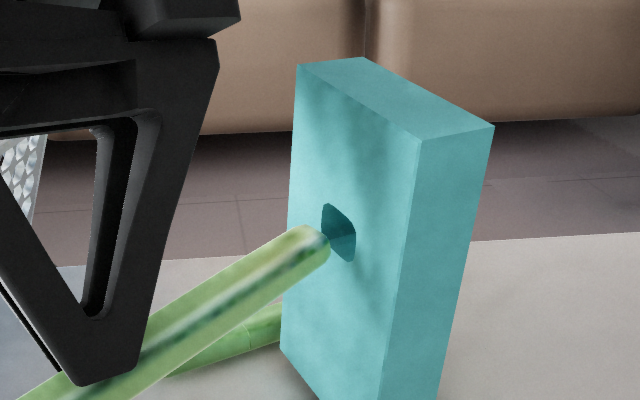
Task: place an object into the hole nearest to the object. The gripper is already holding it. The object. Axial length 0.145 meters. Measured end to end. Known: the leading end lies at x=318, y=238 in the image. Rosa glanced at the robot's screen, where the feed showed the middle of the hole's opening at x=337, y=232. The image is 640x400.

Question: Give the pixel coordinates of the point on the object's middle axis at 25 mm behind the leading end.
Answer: x=253, y=281
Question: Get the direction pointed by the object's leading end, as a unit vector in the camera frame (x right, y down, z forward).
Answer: [0.73, -0.45, 0.52]
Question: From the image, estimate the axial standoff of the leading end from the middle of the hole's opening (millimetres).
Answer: 8
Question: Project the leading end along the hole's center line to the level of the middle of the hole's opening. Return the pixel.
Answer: x=340, y=232
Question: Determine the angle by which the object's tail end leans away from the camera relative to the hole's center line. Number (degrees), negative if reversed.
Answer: -2
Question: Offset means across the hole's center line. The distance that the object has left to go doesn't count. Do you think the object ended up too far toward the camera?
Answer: Yes
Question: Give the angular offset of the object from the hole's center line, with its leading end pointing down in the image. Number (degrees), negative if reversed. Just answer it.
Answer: -16
